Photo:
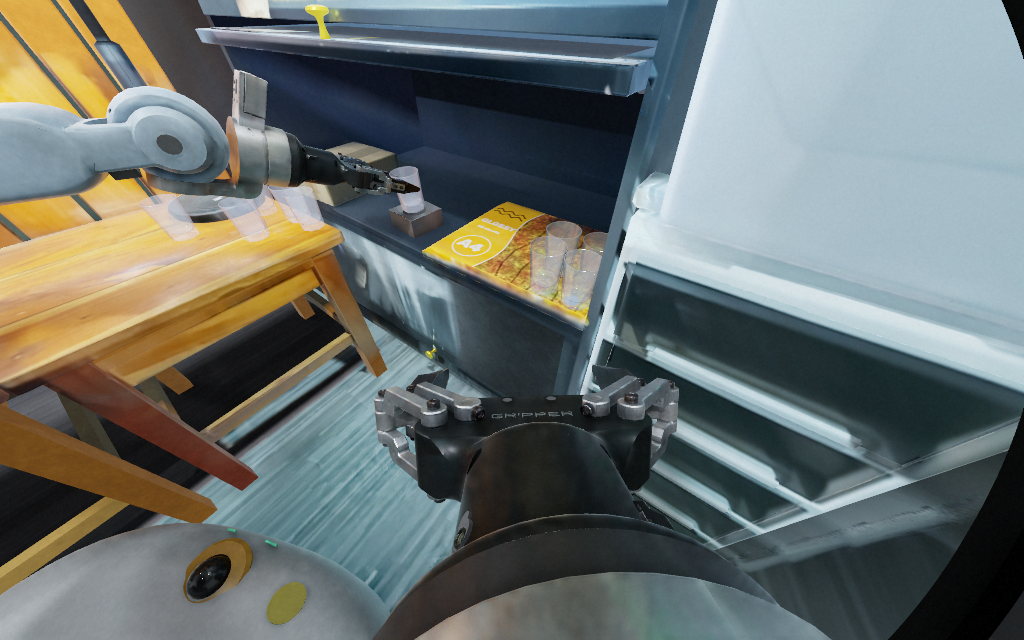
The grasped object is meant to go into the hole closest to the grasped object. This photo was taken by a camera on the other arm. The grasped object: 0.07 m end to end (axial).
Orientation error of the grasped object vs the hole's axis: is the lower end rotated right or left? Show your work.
Lower end at (414, 208)
50 mm back along its center line: (406, 182)
If it were straight, that would be at (408, 182)
The difference has a component of 2.0 px left
At about 0.56 px/mm, that's 2.0 / 0.56 = 3.6 mm
Its upper end leans asin(3.6 / 50) = 4° that way, so its lower end points right
So: Right

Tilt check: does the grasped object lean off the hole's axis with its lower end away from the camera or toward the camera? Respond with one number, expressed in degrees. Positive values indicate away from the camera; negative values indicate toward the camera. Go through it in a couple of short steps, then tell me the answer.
If it were straight, the grasped object would be seen about 66° from end-on
It's seen about 65° from end-on
Its upper end leans 66 - 65 = 1° toward the camera, so its lower end points away from the camera
So: 1

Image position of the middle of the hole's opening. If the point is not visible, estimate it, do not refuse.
(414, 210)

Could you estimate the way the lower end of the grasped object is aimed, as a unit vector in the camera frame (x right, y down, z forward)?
[0.05, 0.68, 0.73]

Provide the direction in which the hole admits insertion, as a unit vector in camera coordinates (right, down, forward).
[-0.02, 0.71, 0.71]

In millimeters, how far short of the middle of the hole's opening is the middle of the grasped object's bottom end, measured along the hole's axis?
3.5 mm

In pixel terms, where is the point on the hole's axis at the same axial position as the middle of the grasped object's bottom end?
(414, 208)

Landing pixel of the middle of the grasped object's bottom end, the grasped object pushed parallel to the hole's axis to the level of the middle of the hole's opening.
(414, 210)
